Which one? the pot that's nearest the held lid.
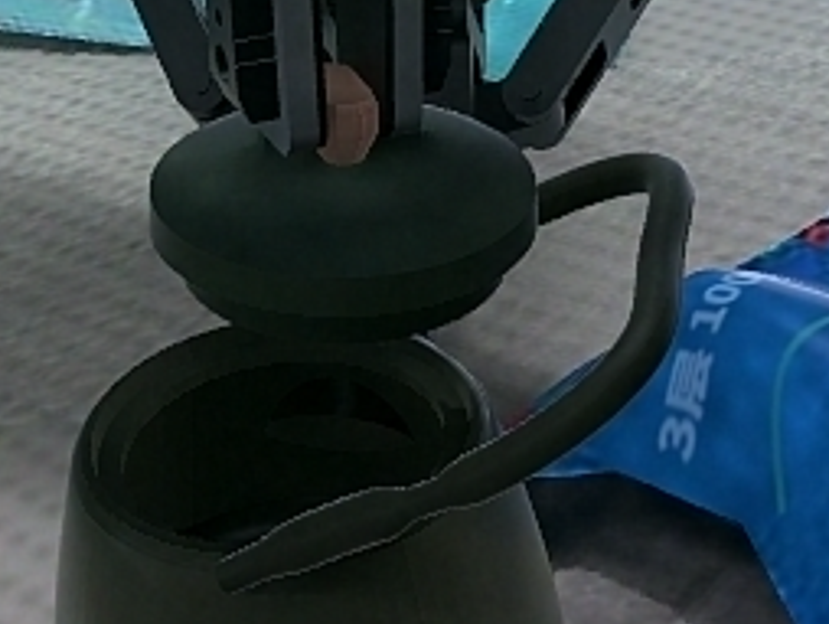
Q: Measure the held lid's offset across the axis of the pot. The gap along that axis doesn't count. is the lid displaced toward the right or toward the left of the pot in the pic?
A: toward the right

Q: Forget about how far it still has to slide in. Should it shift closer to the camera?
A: No

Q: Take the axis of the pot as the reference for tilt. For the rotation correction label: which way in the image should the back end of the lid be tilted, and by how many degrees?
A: Left, 5°
